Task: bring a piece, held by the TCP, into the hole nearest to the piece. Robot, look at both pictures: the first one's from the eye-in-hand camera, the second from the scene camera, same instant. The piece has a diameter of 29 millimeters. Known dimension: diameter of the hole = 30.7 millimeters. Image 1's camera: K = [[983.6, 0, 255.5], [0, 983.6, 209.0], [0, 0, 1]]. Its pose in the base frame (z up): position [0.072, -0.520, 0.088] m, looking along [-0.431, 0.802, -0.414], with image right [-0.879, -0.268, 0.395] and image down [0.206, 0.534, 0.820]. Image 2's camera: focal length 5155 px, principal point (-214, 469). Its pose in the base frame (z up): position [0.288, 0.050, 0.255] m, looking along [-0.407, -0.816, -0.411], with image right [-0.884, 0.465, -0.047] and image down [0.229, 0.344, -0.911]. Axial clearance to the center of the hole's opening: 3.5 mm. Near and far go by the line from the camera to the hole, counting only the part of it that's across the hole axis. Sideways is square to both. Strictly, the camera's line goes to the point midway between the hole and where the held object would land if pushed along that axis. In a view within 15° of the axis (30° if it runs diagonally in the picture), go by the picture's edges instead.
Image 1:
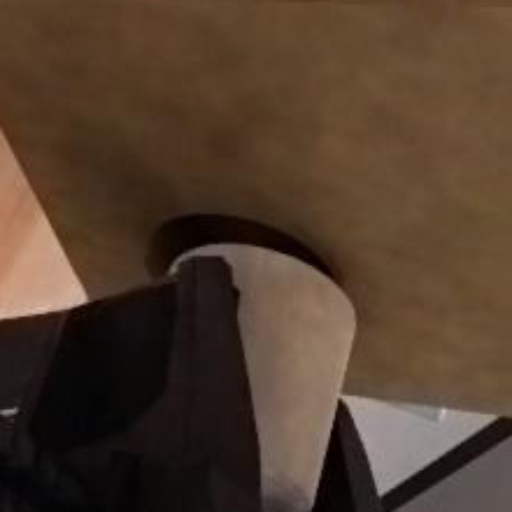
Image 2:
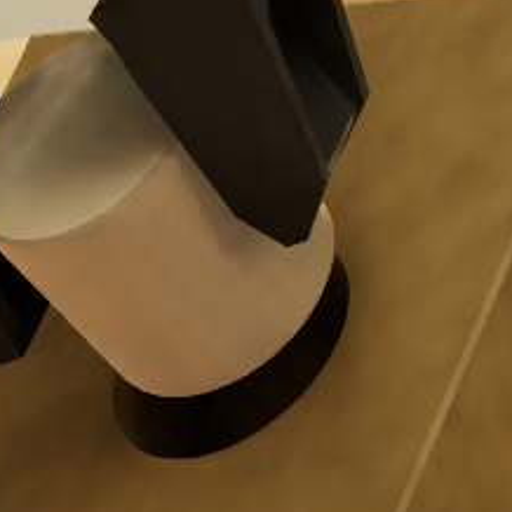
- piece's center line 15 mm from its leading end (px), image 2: (151, 212)
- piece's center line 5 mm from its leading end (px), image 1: (253, 326)
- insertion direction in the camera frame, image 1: [0.24, -0.77, 0.59]
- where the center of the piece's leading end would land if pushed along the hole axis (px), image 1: (267, 279)
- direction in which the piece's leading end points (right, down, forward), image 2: [0.58, 0.55, 0.60]
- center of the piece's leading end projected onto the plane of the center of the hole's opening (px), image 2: (242, 310)
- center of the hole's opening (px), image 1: (239, 277)
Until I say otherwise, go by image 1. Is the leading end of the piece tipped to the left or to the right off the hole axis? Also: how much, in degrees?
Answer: 1° right
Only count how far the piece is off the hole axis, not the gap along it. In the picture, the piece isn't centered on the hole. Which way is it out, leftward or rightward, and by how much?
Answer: Rightward, 4.3 mm
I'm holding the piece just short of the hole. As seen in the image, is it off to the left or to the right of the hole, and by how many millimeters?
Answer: To the right, 4.3 mm
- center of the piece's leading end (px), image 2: (224, 291)
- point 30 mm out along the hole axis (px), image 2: (77, 179)
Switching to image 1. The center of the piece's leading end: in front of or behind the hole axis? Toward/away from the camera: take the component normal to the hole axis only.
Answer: in front
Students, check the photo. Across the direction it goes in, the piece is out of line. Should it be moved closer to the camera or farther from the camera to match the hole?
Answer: Farther
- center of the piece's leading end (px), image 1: (262, 298)
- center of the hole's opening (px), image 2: (229, 344)
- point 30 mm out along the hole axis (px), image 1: (184, 456)
